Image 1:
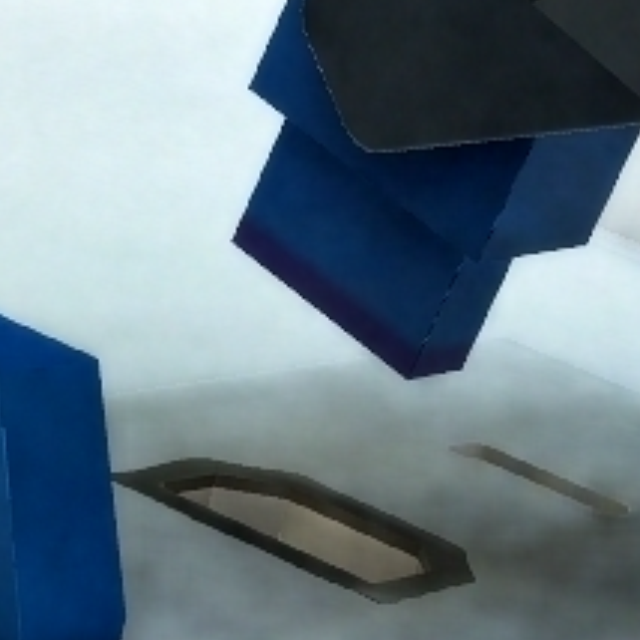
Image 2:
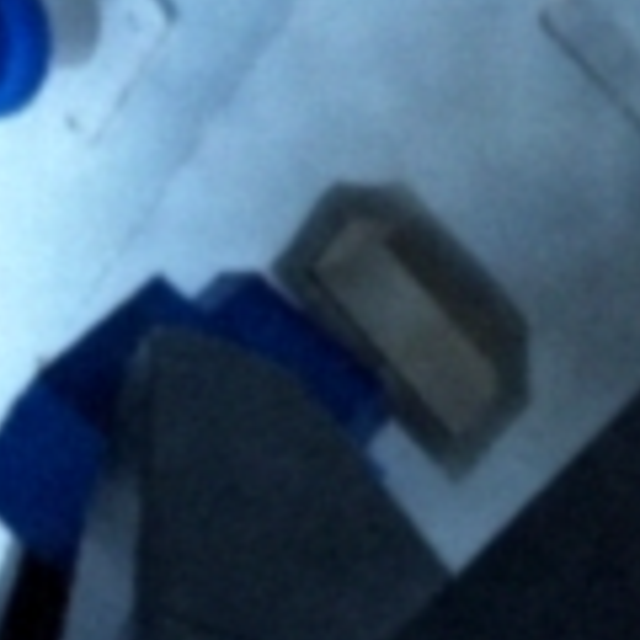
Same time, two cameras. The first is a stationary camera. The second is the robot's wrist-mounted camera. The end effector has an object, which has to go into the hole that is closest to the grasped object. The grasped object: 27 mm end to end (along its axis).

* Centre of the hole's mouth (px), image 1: (309, 524)
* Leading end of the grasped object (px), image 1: (355, 303)
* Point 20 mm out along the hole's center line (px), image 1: (375, 235)
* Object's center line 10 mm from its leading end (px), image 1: (414, 173)
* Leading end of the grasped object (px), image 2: (293, 360)
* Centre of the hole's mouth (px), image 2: (409, 315)
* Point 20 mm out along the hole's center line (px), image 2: (258, 377)
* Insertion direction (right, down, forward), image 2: [0.66, -0.23, 0.72]
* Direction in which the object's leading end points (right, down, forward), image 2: [0.50, -0.42, 0.76]
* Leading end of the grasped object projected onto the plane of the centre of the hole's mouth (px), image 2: (406, 314)
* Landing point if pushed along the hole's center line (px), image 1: (305, 523)
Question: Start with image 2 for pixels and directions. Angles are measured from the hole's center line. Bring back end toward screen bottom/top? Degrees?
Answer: Toward screen top, 14°
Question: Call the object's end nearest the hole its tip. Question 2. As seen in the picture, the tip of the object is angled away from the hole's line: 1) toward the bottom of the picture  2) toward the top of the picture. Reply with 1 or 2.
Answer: 2
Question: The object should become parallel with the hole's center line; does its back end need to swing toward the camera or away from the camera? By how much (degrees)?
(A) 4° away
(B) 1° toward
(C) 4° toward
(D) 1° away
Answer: A
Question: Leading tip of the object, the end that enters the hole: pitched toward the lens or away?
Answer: Away
